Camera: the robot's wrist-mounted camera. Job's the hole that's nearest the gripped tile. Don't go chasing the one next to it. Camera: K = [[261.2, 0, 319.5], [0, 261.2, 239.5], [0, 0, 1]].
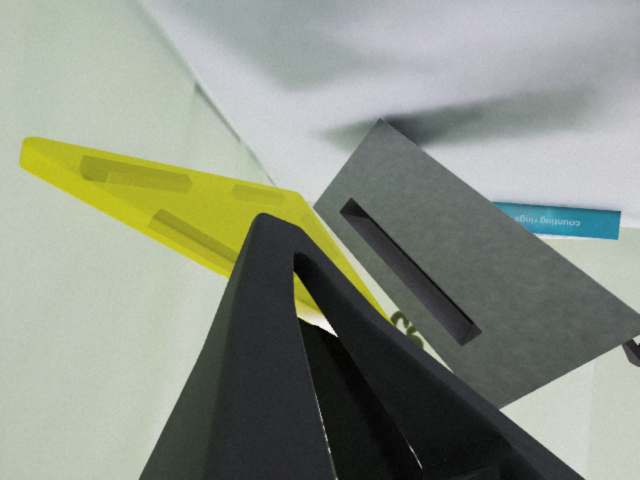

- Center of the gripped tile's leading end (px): x=347, y=271
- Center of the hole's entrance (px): x=399, y=262
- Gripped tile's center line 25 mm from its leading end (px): x=303, y=282
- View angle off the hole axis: 19°
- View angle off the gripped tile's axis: 29°
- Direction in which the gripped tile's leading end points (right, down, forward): [0.55, -0.02, 0.83]
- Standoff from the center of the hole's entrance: 30.3 mm
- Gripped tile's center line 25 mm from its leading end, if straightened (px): x=300, y=277
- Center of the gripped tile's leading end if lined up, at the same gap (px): x=368, y=266
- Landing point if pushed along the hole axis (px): x=381, y=266
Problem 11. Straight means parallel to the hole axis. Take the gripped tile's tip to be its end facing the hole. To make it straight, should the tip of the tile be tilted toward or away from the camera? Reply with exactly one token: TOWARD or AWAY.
TOWARD
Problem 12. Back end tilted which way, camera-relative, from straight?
Toward the camera.
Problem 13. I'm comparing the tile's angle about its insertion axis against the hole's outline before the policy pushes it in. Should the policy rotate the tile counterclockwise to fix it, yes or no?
Yes.
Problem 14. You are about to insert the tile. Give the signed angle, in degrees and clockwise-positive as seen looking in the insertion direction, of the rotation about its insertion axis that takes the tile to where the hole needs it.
-6°
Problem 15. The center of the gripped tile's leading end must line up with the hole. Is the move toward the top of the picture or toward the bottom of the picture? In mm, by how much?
0.6 mm up
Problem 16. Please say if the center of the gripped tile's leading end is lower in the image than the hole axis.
Yes
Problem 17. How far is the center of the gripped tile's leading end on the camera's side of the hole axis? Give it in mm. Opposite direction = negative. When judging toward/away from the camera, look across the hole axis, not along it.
-8.1
